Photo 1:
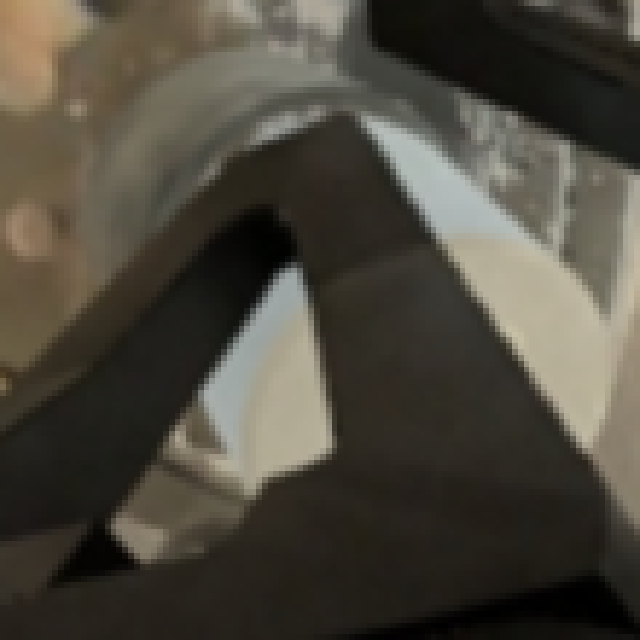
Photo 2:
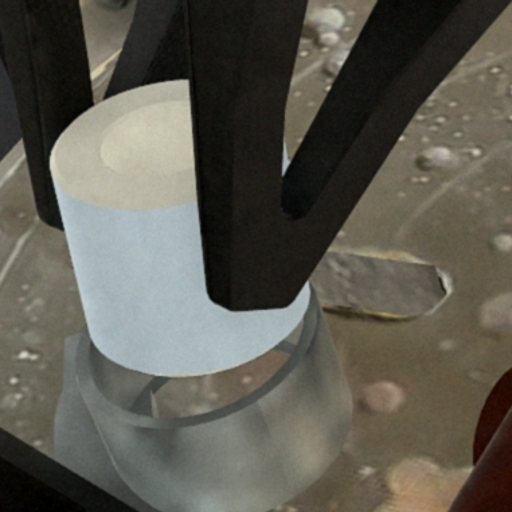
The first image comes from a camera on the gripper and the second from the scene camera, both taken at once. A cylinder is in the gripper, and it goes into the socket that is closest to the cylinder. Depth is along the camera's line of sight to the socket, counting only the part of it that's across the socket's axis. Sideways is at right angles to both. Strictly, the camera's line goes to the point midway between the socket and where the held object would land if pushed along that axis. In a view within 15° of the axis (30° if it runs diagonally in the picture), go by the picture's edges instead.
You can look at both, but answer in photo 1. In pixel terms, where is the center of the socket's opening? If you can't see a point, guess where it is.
(317,262)
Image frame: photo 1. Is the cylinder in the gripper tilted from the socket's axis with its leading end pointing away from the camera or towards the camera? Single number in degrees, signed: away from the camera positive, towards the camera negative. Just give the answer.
2
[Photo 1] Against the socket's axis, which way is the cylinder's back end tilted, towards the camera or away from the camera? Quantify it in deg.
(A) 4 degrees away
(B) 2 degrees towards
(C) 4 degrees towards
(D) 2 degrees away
B
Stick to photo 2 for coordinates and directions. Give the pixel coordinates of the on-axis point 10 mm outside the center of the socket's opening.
(177,288)
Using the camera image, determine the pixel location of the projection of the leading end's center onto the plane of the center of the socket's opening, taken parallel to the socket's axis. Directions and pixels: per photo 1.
(301,253)
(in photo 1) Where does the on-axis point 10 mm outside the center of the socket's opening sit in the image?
(360,291)
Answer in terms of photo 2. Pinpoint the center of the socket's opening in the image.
(195,334)
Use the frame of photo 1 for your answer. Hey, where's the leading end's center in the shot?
(320,266)
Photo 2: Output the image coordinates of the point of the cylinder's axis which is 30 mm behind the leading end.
(166,149)
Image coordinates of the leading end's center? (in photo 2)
(200,314)
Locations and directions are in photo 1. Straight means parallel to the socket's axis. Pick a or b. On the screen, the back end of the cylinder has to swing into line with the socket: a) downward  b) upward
b
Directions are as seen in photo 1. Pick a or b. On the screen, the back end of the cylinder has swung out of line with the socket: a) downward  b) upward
a
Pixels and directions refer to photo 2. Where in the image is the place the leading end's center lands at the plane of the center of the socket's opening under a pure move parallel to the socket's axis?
(208,335)
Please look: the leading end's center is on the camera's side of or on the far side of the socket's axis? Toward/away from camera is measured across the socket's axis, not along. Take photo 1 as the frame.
Camera's side
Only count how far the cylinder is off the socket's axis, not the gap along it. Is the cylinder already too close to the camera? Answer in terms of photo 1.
Yes
